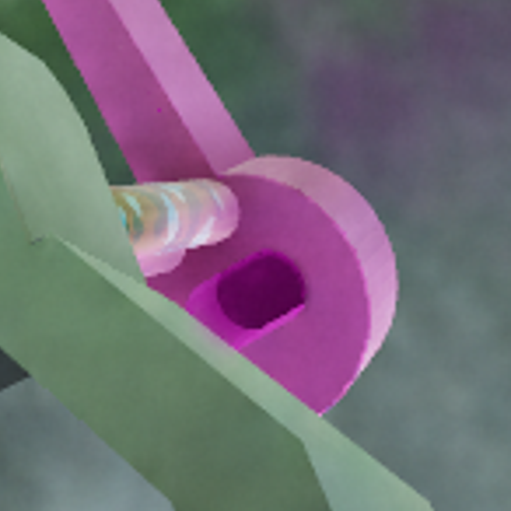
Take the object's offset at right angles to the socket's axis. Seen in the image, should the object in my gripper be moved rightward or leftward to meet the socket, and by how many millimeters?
Rightward, 6.2 mm
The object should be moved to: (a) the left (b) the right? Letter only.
b
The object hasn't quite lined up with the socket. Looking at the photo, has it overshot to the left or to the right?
It has overshot to the left.
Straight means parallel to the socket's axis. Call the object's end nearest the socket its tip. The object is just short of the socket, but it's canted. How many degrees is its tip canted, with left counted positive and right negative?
-2°
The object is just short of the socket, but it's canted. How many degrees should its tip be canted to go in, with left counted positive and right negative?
+2°
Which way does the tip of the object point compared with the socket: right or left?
Right
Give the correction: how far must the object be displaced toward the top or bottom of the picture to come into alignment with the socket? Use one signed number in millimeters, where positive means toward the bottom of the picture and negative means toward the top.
+8.2 mm
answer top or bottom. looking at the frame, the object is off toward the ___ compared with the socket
top
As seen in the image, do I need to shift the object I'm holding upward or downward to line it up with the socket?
downward
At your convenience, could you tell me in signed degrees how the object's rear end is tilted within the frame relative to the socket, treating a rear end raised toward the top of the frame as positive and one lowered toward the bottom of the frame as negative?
+4°
